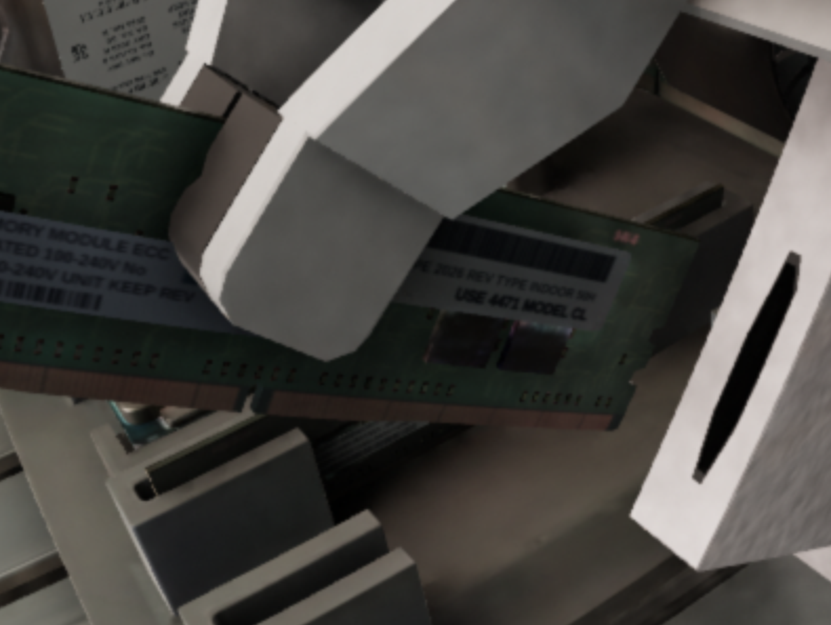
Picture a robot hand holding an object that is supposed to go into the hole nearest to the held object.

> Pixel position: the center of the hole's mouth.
(746, 371)
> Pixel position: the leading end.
(655, 335)
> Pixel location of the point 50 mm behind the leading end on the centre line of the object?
(373, 294)
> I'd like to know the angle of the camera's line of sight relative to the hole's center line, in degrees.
35°
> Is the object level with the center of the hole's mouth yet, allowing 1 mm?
yes
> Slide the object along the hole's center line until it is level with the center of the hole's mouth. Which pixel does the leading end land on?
(659, 336)
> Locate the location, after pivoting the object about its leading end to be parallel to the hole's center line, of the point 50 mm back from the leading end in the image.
(368, 308)
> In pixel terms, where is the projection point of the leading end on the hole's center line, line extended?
(742, 370)
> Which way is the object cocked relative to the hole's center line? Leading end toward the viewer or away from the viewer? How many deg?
away, 1°
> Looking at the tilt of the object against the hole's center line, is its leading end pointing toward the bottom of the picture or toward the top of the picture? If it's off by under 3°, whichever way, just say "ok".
ok
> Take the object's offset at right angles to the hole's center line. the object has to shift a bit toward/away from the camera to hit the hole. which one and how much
toward, 15.8 mm
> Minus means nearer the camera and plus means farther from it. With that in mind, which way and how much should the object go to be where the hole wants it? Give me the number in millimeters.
-15.8 mm
